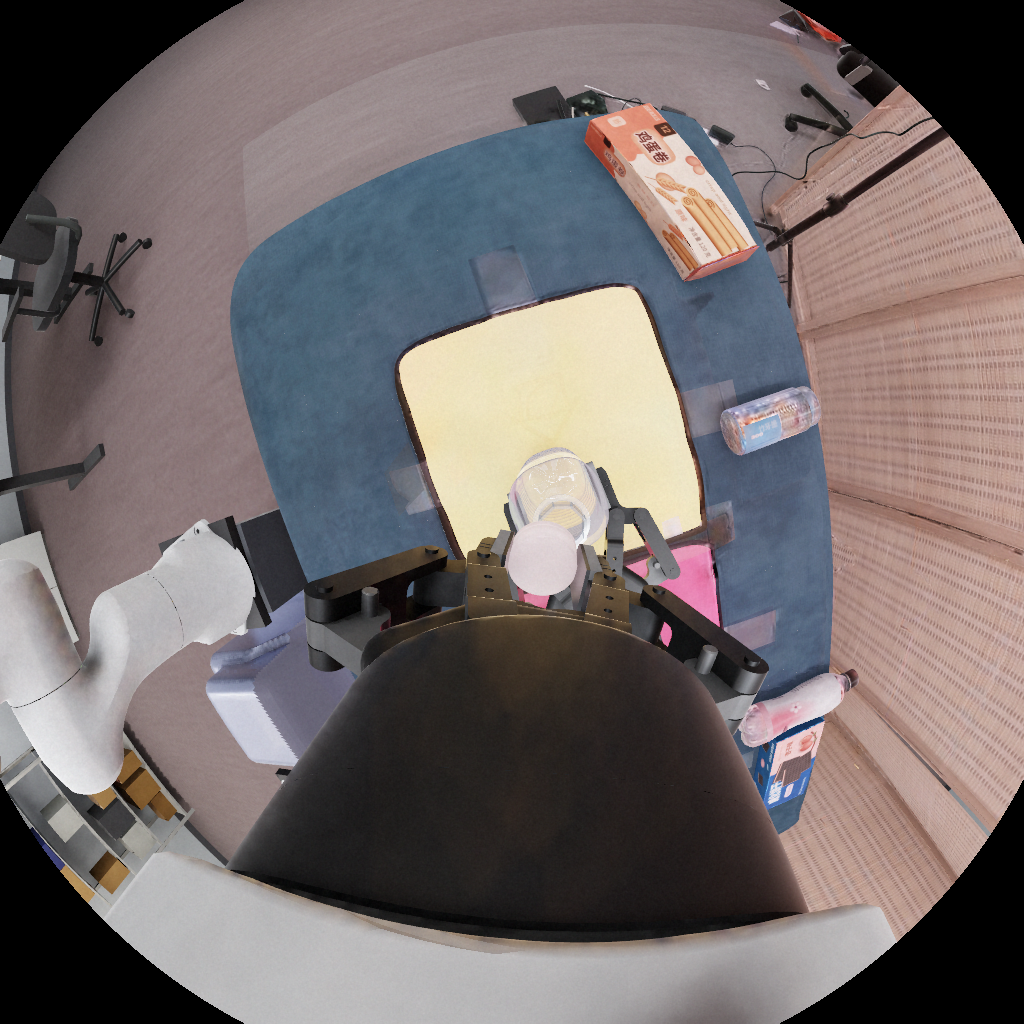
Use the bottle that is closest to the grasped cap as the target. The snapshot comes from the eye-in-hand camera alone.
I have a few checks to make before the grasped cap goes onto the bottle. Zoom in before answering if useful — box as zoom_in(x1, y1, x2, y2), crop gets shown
zoom_in(450, 450, 610, 610)
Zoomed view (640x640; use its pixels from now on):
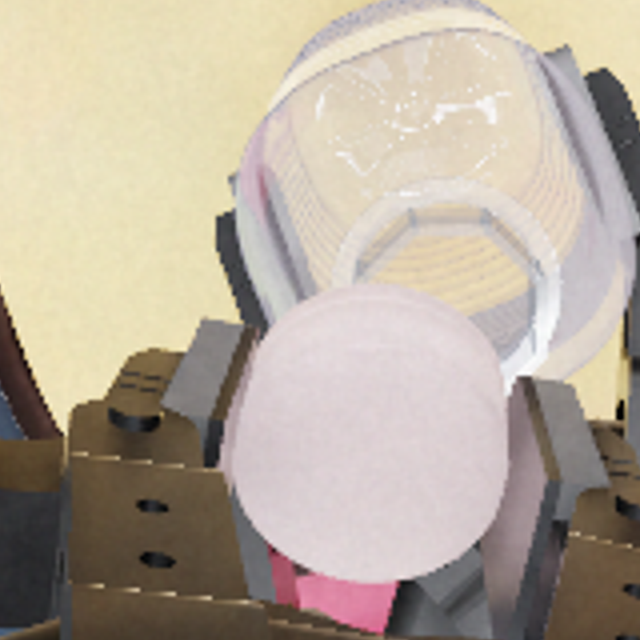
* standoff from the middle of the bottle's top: 10.5 mm

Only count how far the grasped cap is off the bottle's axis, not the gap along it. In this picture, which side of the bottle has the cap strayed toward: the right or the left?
It has strayed toward the left.
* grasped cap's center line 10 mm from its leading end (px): [371, 442]

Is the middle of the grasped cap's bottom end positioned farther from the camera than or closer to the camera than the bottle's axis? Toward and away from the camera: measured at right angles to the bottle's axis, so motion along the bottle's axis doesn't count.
farther

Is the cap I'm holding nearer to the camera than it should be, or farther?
It's farther than it should be.
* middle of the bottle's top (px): [450, 321]

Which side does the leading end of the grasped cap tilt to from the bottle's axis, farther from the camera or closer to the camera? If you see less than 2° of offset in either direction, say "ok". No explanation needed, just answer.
closer

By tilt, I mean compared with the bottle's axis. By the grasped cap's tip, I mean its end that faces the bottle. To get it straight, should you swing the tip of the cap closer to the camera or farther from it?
farther
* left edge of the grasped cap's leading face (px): [246, 409]
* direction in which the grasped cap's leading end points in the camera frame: [0.12, -0.38, 0.92]
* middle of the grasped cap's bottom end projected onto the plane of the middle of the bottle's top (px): [375, 376]
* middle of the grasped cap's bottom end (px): [375, 402]
